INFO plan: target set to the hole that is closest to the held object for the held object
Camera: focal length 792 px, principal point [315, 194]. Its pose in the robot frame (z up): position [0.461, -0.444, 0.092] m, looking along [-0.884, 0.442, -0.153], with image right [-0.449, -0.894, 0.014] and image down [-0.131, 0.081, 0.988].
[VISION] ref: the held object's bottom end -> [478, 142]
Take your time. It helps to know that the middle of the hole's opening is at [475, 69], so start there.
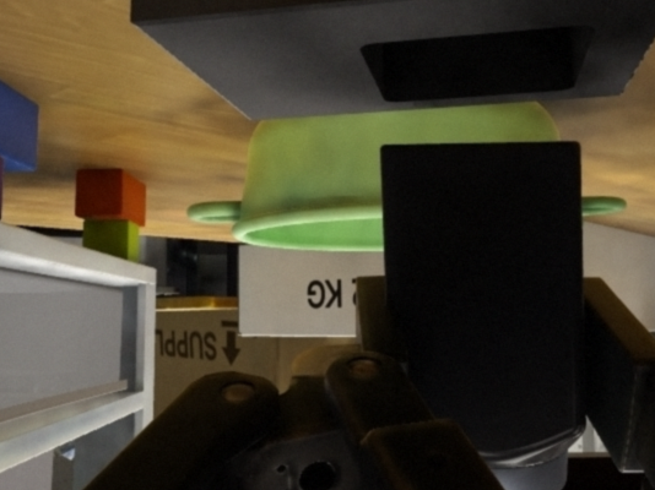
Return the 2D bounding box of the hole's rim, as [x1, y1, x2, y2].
[357, 23, 597, 103]
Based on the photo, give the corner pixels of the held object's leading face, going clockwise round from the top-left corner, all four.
[377, 144], [582, 140], [562, 141], [398, 144]
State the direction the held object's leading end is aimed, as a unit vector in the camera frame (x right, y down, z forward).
[-0.02, -1.00, -0.06]
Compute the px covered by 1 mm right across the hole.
5.4
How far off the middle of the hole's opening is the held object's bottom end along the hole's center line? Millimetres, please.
12.4 mm
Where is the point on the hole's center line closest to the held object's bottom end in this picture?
[478, 132]
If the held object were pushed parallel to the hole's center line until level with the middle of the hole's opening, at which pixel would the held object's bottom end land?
[475, 82]
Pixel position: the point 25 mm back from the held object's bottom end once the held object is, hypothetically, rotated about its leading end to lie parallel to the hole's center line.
[484, 268]
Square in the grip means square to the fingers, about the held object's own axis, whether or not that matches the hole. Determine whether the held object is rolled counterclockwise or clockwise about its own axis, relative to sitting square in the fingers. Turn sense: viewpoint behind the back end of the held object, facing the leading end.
Counterclockwise
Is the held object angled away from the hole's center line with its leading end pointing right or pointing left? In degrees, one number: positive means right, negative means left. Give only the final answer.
+2
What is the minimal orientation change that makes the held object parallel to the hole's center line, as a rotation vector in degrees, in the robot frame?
[5, 11, 0]
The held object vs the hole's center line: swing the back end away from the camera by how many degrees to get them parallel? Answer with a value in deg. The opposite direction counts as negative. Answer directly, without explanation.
-12
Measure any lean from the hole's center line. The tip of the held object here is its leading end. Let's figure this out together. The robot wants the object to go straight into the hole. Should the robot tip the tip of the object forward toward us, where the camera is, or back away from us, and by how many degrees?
Back away from us, 12 degrees.
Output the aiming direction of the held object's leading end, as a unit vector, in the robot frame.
[0.19, -0.09, -0.98]
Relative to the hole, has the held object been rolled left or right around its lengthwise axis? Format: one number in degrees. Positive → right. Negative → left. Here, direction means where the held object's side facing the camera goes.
0
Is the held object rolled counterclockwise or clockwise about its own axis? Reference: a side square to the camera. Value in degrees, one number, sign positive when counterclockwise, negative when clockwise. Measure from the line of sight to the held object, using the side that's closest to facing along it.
0
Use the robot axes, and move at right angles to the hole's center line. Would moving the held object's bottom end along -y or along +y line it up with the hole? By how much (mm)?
2.3 mm -y
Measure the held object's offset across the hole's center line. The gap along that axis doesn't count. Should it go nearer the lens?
Yes
